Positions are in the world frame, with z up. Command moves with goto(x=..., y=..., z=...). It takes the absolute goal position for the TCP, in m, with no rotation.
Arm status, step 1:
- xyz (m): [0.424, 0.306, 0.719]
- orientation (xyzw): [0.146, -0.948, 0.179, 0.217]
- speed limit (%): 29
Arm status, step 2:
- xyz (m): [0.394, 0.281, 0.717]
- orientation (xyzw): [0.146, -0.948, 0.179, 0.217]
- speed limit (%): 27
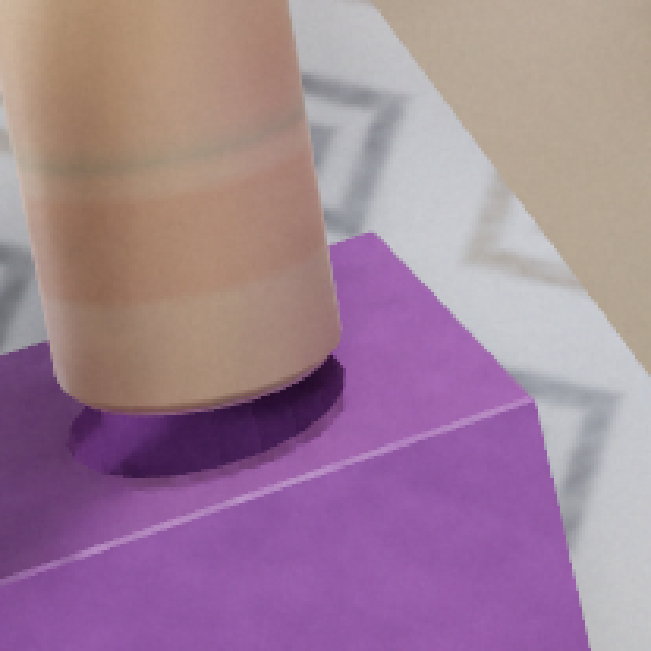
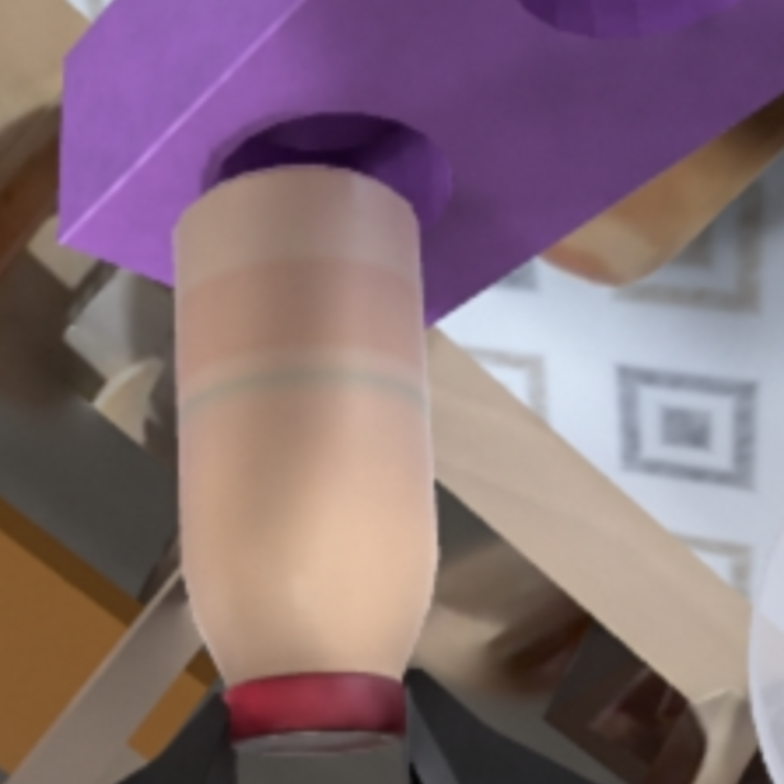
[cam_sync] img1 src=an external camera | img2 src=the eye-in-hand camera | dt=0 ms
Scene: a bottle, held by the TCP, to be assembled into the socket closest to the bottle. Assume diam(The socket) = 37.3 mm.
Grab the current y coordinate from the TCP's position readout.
0.281
